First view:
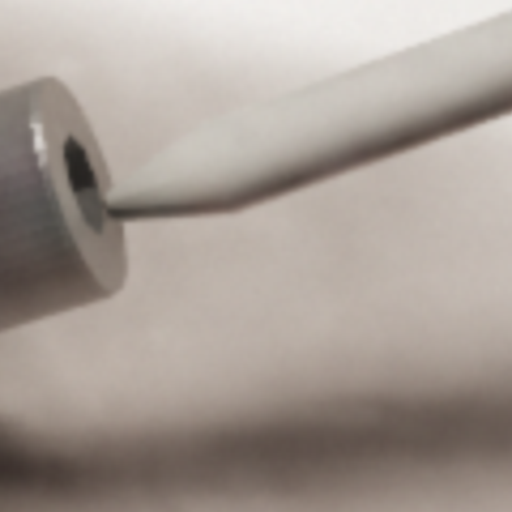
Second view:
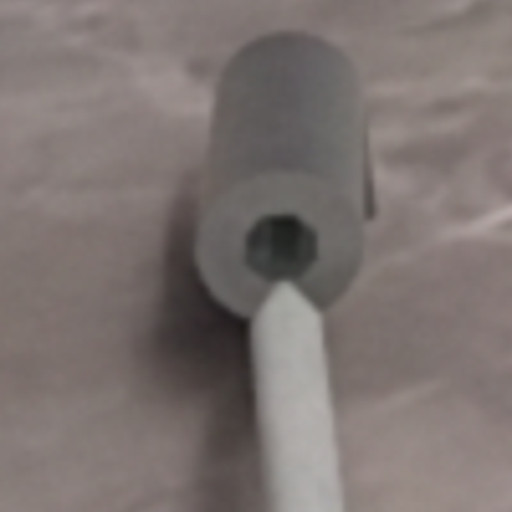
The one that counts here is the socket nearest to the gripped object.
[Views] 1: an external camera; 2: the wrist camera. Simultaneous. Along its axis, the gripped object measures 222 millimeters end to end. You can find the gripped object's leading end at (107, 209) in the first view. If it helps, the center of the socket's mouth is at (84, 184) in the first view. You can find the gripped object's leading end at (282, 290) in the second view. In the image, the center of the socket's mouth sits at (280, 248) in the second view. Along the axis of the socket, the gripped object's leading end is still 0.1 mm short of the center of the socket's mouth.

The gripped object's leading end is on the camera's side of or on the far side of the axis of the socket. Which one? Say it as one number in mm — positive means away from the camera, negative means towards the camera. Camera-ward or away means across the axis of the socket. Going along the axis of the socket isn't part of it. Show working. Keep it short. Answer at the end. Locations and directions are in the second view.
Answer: The second view: leading end at (282, 290), socket at (280, 248)
The first view: leading end at (107, 209), socket at (84, 184)
Let g be the gap along the axis, d the offset away from the second view's camera, and s the offset to the right in the second view
s ≈ 0.4 mm
In the second view it looks 3.8 mm out along the axis: 0.42 g + 0.91 d = 3.8
In the first view it looks 1.0 mm out along the axis: 0.97 g + 0.21 d + 0.14 s = 1.0
Solving: g = 0.1 mm, d = 4.1 mm
=> +4.1

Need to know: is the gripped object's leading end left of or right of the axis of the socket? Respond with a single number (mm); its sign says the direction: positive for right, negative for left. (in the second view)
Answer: +0.4

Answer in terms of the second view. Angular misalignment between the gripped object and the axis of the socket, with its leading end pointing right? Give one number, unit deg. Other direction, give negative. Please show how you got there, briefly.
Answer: Leading end at (282, 290)
30 mm back along its center line: (299, 459)
If it were straight, that would be at (276, 453)
The difference has a component of 22.9 px right
At about 12.52 px/mm, that's 22.9 / 12.52 = 1.8 mm
Its rear end leans asin(1.8 / 30) = 3° that way, so its leading end points left
=> -3

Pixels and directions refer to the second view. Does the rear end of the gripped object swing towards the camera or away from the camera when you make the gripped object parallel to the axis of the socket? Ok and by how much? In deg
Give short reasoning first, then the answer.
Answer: If it were straight, the gripped object would be seen about 26° from end-on
It's seen about 27° from end-on
Its rear end leans 27 - 26 = 1° away from the camera, so its leading end points towards the camera
=> 1 deg towards
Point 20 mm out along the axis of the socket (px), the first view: (367, 94)
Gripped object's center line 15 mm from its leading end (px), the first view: (316, 132)
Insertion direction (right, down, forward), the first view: [-0.93, 0.31, 0.18]
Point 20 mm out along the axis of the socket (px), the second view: (275, 349)
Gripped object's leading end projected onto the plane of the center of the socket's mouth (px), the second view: (282, 290)
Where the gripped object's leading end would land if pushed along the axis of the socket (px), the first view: (106, 209)

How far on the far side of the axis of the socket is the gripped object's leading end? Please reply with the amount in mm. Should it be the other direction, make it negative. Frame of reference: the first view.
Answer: +3.7

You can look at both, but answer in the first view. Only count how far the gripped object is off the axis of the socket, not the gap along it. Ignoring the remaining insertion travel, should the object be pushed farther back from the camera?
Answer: No.
